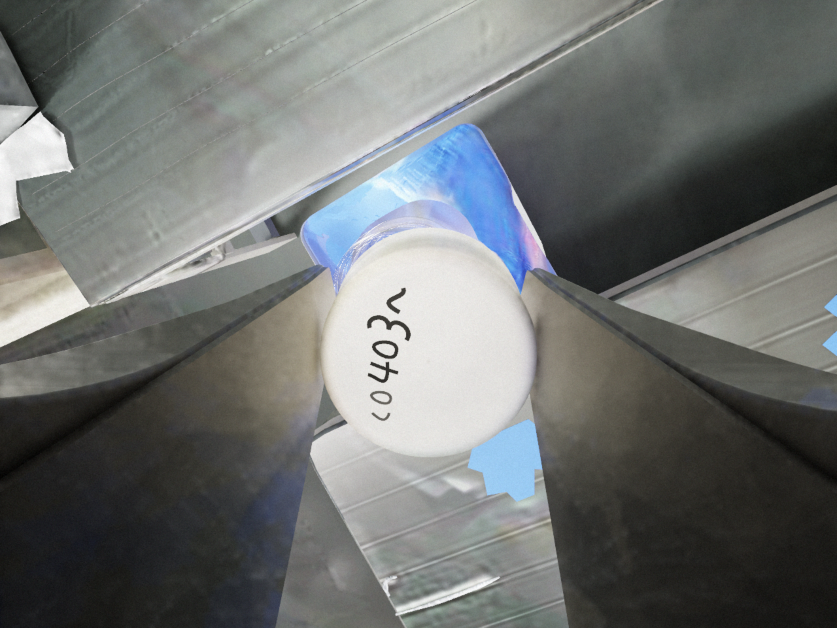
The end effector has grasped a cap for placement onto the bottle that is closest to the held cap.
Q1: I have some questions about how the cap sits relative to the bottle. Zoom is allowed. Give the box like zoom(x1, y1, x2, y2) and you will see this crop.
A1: zoom(270, 150, 690, 570)
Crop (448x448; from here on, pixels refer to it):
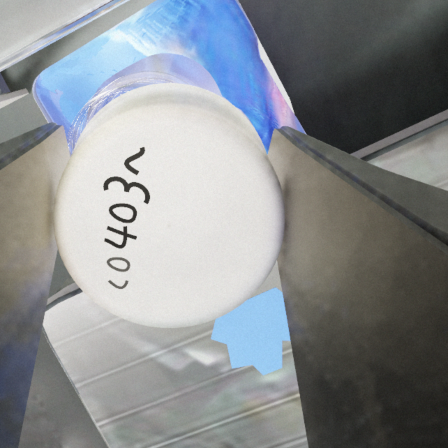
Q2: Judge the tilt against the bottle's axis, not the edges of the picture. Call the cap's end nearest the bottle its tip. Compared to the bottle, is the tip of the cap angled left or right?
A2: Left.
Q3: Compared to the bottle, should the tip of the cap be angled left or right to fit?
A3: Right.
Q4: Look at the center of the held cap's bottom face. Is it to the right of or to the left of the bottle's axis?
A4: right
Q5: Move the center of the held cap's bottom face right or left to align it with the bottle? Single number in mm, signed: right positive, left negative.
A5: -15
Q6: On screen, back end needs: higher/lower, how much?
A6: Higher, 2°
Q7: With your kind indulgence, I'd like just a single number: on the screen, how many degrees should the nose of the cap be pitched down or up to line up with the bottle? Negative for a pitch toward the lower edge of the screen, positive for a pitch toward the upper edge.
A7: -2°
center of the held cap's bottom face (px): (169, 182)
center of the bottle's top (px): (127, 152)
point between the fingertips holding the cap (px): (162, 142)
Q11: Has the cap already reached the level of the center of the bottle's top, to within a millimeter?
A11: no
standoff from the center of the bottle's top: 29 mm
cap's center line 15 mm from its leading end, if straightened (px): (156, 202)
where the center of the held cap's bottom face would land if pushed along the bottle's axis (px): (186, 153)
